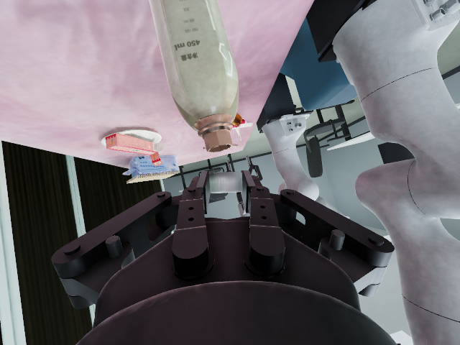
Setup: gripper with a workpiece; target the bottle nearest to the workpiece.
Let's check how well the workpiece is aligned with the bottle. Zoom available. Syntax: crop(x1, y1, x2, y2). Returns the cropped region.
crop(170, 110, 270, 210)
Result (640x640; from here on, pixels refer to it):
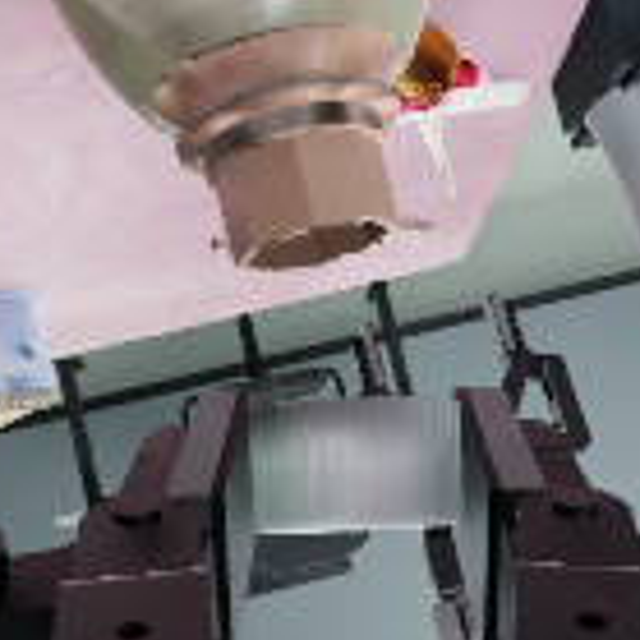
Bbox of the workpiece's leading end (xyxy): [249, 395, 460, 417]
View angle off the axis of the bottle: 76 degrees

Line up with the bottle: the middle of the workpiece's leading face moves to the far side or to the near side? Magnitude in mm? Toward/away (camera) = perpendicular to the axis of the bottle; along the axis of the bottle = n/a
Can't tell exactly from this view: probably between 7.0 mm to the near side and 5.0 mm to the far side. I'd look again from closer, or from another side.
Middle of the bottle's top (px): [318, 247]
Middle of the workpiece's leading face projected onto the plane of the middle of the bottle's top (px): [315, 248]
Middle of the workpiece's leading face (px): [355, 407]
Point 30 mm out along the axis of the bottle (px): [371, 458]
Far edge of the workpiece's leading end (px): [357, 416]
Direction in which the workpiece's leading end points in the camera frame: [-0.04, -0.99, 0.10]
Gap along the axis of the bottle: 22.7 mm
